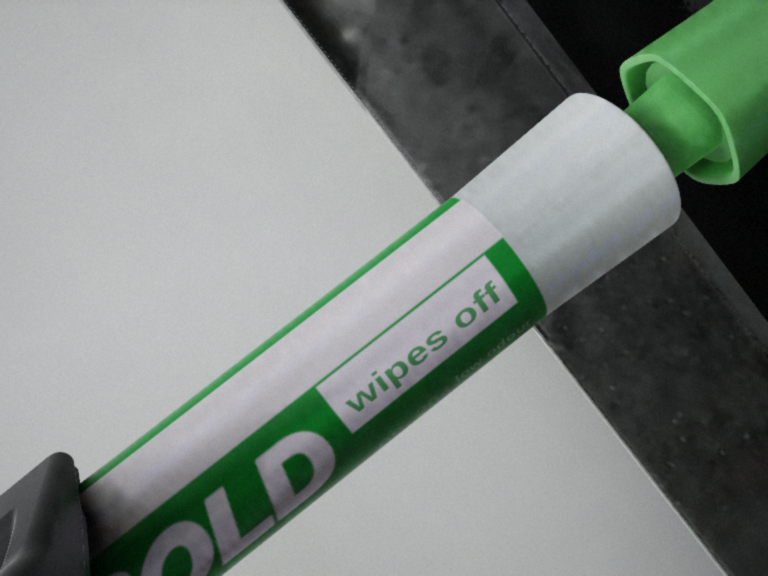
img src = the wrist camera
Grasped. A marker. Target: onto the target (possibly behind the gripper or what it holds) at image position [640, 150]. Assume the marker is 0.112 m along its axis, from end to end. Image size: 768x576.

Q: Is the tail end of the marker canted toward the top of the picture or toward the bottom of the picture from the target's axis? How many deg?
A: 0 deg
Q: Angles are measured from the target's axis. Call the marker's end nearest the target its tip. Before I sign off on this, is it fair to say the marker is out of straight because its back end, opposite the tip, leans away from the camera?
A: No
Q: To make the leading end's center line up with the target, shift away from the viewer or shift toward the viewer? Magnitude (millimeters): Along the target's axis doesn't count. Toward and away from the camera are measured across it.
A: 0.6 mm toward
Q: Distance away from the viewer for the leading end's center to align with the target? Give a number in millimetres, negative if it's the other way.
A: -0.6
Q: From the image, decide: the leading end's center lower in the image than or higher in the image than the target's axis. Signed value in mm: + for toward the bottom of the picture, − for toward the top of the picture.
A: -0.6
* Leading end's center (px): (620, 160)
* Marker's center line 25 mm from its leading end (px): (452, 292)
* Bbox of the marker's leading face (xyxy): [564, 91, 682, 226]
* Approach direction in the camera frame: [0.79, -0.62, 0.01]
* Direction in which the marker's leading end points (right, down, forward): [0.79, -0.61, 0.09]
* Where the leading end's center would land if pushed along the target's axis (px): (636, 147)
